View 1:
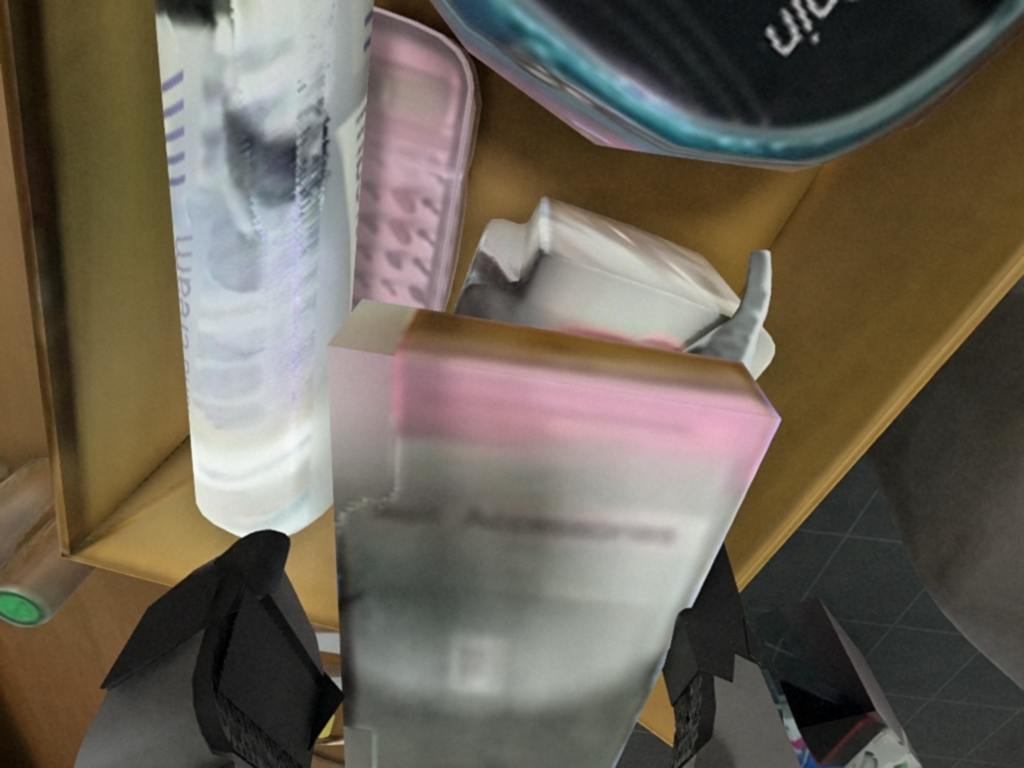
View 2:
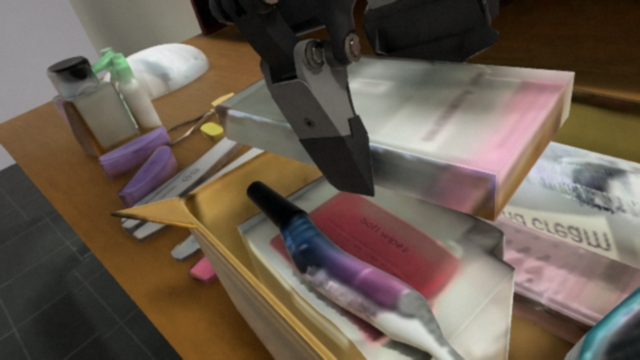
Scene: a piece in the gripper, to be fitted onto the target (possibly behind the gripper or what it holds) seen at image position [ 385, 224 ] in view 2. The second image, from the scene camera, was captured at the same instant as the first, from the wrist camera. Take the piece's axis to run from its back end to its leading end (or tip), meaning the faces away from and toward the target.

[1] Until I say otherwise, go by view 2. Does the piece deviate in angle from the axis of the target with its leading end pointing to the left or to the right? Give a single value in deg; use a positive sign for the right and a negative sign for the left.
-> 0
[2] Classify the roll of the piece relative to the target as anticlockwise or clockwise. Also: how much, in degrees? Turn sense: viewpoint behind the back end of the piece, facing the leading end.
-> anticlockwise, 13°
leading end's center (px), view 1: (504, 583)
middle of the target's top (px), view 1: (513, 444)
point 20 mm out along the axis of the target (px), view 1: (510, 482)
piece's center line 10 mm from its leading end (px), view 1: (501, 618)
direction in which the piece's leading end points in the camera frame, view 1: [0.04, -0.51, 0.86]
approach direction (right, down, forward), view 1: [0.05, -0.50, 0.86]
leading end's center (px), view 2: (377, 128)
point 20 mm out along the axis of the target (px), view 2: (381, 196)
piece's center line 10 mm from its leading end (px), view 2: (374, 109)
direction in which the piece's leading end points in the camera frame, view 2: [0.21, 0.79, 0.58]
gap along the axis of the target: 62.4 mm
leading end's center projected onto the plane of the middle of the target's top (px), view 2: (391, 226)
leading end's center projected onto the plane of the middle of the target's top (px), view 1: (516, 435)
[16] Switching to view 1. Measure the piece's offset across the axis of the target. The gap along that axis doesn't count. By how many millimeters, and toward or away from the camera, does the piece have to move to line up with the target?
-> 3.9 mm away from the camera.
